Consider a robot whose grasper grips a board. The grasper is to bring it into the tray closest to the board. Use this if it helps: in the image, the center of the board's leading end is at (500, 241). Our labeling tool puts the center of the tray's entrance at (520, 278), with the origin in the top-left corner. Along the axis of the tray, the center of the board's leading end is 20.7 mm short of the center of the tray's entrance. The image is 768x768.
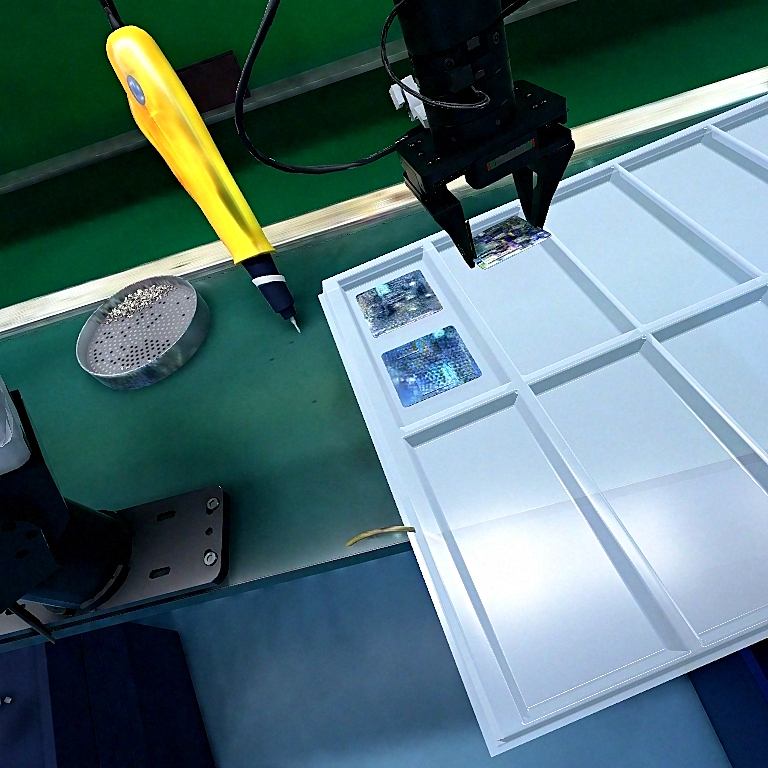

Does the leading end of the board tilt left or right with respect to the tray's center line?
right
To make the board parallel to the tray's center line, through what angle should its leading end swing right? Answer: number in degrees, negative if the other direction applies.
-14
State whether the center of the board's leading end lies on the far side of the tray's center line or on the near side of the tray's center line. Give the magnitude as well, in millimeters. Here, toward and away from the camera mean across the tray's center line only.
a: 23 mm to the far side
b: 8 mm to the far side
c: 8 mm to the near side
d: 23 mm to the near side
a
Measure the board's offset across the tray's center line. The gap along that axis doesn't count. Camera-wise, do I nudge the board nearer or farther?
nearer
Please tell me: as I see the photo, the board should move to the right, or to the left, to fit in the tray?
To the right
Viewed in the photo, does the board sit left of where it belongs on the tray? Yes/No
Yes
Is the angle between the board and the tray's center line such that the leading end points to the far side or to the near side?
near side
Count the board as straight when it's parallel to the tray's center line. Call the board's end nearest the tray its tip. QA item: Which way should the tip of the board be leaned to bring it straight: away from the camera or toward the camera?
The tip should be leaned 15° away from the camera.
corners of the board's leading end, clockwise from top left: (455, 246), (515, 215), (553, 235), (484, 270)
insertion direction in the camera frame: [0.22, 0.54, 0.81]
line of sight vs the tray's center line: 45°
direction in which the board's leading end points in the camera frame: [0.40, 0.72, 0.56]
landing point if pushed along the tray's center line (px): (501, 260)
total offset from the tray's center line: 28 mm
